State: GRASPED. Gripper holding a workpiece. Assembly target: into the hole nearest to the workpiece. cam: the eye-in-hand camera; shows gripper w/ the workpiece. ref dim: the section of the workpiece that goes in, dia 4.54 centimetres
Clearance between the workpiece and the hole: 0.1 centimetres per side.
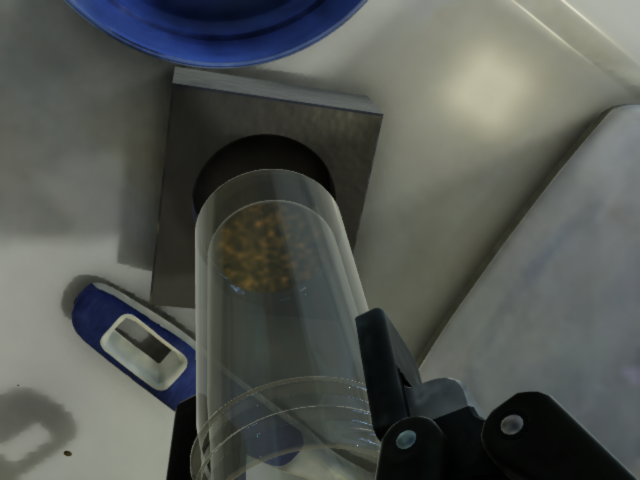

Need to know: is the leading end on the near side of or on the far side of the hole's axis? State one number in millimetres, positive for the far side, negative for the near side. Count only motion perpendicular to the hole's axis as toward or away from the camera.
2.5
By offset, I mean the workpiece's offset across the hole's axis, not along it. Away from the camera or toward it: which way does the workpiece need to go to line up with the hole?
toward
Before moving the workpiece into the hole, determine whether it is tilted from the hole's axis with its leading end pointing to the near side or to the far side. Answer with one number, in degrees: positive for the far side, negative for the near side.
-11
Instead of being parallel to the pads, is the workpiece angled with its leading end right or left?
Left
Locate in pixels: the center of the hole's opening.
(264, 204)
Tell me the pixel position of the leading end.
(268, 229)
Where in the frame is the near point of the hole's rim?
(250, 135)
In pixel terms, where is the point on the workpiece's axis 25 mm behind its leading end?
(276, 278)
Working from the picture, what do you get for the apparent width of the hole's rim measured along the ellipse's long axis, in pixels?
145
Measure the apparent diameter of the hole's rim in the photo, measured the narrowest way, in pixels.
134
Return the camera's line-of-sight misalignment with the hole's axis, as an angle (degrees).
22
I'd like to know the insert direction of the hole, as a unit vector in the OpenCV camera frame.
[-0.14, -0.40, 0.90]
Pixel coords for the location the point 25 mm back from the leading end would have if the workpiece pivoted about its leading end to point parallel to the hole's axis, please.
(276, 264)
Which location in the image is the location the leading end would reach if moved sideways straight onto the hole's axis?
(268, 221)
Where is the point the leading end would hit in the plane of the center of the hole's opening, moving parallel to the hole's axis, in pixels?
(265, 211)
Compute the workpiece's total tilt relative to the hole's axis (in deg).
11
